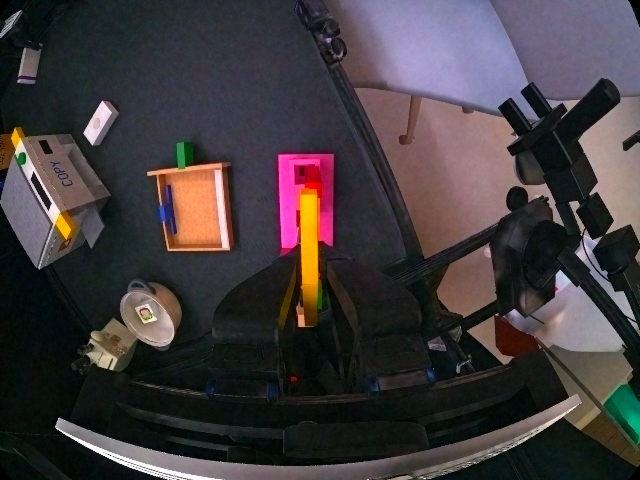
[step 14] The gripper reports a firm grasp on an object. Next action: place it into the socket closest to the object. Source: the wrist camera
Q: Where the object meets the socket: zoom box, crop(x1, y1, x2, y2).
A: crop(250, 120, 350, 220)
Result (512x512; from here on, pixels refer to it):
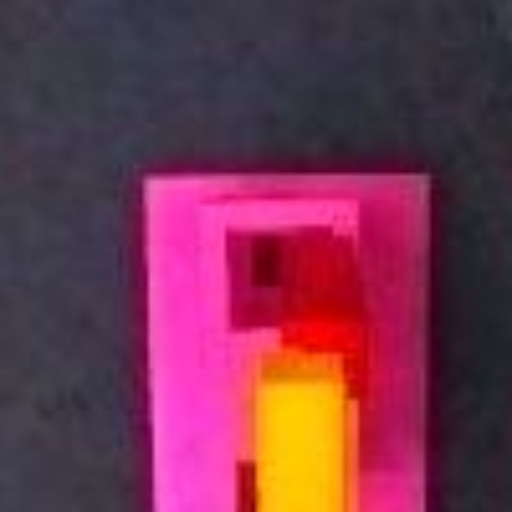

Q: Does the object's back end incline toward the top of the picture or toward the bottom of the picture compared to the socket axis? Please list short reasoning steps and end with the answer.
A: Leading end at x=317, y=270
50 mm back along its center line: x=322, y=343
If it were straight, that would be at x=317, y=292
The difference has a component of 51.4 px toward the bottom of the picture
At about 5.53 px/mm, that's 51.4 / 5.53 = 9.3 mm
Its back end leans asin(9.3 / 50) = 11° that way, so its leading end points toward the top of the picture
Final answer: Down

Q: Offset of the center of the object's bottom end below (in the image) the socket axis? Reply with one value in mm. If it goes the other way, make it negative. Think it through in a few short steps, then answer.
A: Leading end at x=317, y=270, socket at x=279, y=279
Gap along the axis ≈ 2.9 mm
Pushed straight in, it lands at x=316, y=269
Its miss has a component of 9.6 px toward the top of the picture
Scale that way ≈ 4.59 px/mm
Offset = 9.6 / 4.59 = 2.1 mm
Final answer: -2.1
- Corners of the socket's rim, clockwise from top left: x=227, y=229, x=330, y=228, x=330, y=329, x=229, y=330
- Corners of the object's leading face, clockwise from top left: x=281, y=237, x=352, y=236, x=352, y=303, x=282, y=304
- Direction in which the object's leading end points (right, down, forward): [-0.05, -0.49, 0.87]
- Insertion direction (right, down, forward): [-0.03, -0.32, 0.95]
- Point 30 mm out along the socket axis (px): x=275, y=292
